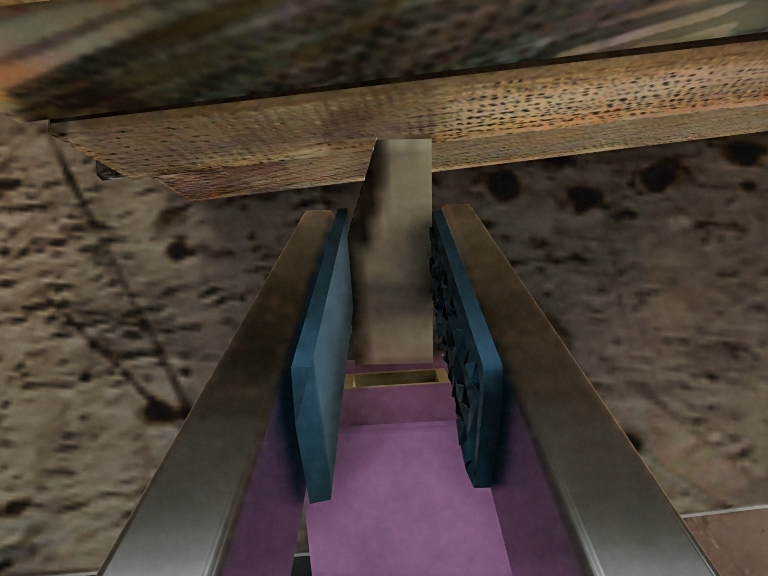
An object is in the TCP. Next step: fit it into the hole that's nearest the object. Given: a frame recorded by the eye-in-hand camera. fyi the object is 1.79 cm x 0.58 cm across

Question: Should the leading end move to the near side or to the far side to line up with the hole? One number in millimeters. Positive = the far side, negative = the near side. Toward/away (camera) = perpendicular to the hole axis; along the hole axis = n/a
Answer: -0.7
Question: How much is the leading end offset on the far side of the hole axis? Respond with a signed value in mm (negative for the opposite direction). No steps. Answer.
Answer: 0.7
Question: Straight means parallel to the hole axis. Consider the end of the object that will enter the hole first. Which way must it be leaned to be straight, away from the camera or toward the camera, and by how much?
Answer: Toward the camera, 17°
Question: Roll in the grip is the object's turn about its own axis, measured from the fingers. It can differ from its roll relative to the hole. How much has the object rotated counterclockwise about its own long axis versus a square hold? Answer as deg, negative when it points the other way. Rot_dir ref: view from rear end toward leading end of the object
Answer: -1
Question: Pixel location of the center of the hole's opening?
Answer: [395, 378]
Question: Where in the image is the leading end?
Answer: [393, 356]
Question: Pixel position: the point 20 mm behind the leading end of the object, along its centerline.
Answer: [390, 280]
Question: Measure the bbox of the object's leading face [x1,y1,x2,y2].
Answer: [354, 348, 433, 365]
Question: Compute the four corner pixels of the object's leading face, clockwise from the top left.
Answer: [356, 350], [430, 348], [433, 363], [354, 365]
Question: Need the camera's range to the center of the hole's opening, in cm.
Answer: 10.6 cm
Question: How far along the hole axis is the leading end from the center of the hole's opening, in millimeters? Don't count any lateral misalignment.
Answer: 5.1 mm
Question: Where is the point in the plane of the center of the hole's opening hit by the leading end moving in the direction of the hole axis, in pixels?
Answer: [395, 377]
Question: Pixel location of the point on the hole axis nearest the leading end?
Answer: [393, 357]
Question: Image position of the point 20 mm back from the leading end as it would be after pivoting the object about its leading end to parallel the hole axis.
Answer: [388, 272]
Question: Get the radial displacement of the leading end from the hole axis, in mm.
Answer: 0.7
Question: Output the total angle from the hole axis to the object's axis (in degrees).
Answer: 17
